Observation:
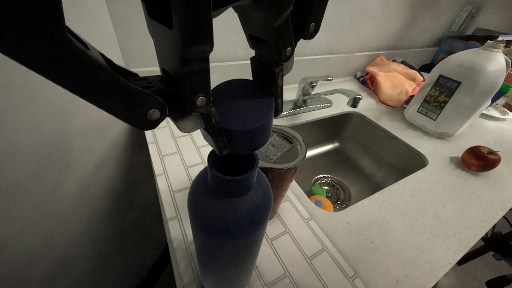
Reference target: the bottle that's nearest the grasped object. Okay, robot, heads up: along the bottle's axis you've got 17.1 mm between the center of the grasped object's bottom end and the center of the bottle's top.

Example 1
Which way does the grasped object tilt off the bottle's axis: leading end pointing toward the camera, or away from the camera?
Away

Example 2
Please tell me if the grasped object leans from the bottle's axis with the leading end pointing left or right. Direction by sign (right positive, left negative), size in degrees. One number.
+6.6

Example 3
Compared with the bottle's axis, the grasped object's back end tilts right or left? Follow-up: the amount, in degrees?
6.6° left

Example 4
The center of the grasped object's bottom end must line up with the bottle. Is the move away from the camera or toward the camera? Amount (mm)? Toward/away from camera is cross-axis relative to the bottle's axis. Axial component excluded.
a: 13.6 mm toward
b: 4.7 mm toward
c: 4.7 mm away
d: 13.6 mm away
a

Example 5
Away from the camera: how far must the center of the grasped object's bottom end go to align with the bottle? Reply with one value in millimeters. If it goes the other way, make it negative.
-13.6
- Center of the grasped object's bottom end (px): [242, 128]
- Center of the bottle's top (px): [233, 158]
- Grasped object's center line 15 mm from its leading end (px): [240, 115]
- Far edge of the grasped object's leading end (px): [242, 106]
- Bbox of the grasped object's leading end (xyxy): [212, 106, 271, 154]
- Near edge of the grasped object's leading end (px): [241, 155]
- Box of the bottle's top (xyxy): [207, 142, 258, 179]
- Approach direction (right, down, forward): [-0.11, 0.75, 0.65]
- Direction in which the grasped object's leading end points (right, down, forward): [0.00, 0.53, 0.85]
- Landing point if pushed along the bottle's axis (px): [240, 146]
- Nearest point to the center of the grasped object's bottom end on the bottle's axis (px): [234, 140]
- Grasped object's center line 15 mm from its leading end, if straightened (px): [243, 110]
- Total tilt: 18.3°
